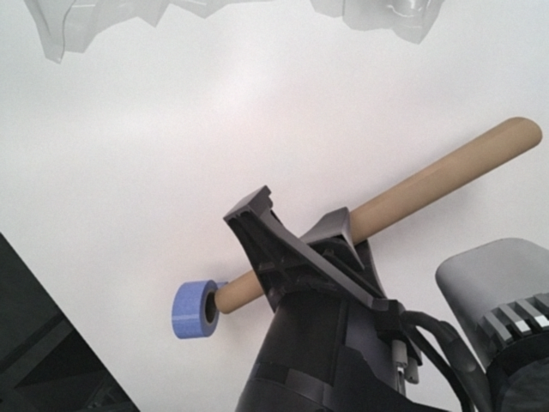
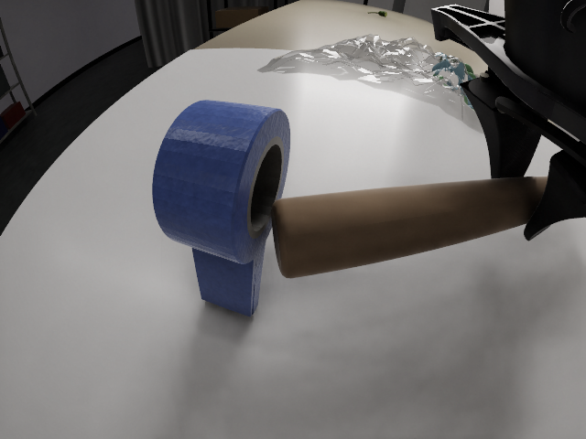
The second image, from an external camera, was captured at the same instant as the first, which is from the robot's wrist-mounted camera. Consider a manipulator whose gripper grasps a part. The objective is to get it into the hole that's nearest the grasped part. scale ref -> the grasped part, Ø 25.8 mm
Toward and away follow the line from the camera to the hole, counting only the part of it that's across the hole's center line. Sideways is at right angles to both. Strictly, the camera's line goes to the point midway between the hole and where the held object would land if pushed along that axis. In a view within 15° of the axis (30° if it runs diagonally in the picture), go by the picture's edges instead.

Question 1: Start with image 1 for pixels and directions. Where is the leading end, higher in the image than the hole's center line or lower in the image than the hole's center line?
Higher

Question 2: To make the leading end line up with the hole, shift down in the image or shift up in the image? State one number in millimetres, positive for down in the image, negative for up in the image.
3

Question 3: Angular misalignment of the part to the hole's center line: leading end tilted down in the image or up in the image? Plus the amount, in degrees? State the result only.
Down, 19.2°

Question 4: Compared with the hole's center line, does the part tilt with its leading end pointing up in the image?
No

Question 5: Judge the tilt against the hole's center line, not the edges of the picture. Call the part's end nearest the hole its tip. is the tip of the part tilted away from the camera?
yes

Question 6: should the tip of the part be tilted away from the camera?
no

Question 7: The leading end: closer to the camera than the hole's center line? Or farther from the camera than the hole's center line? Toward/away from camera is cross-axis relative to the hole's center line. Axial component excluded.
Farther

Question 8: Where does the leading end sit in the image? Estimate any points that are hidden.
(222, 301)

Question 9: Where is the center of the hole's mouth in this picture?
(211, 306)

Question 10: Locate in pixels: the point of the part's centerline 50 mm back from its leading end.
(262, 279)

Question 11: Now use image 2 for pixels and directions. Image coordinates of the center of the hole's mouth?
(267, 188)

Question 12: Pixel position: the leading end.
(275, 240)

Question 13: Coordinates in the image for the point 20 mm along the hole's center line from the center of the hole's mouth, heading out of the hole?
(332, 204)

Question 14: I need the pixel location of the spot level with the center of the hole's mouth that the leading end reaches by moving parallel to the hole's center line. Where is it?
(260, 235)

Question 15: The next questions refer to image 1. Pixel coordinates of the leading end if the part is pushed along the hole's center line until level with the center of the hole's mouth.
(217, 302)
